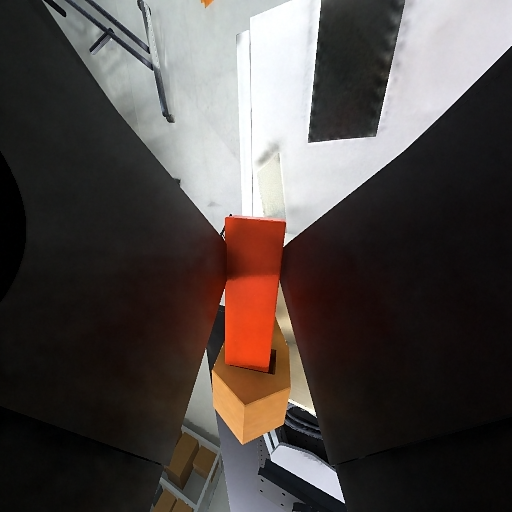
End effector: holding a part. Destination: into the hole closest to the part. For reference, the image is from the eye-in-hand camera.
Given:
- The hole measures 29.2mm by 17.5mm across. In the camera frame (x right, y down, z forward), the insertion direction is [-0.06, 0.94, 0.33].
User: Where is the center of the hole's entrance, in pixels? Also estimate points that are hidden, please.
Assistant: [254, 357]
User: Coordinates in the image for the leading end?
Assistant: [248, 356]
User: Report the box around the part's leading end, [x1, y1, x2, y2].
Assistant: [224, 343, 270, 373]
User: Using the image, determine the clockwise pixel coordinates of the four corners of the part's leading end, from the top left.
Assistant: [232, 343], [270, 350], [268, 373], [224, 364]
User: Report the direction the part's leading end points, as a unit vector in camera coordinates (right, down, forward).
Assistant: [-0.06, 0.95, 0.32]
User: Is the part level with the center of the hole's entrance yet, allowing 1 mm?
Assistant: Yes
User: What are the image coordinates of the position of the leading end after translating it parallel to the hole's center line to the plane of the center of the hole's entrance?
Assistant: [248, 357]
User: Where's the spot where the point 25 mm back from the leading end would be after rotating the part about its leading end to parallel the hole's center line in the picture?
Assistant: [250, 327]
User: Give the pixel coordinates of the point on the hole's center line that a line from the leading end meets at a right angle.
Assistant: [254, 356]
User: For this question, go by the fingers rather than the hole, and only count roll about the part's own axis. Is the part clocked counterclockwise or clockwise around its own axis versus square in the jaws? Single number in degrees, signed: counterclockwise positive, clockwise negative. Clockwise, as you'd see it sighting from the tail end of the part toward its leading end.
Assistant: -10
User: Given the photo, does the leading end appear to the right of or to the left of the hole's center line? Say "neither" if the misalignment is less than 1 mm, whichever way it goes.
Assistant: Left
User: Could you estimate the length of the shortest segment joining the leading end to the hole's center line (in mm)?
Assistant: 3.7
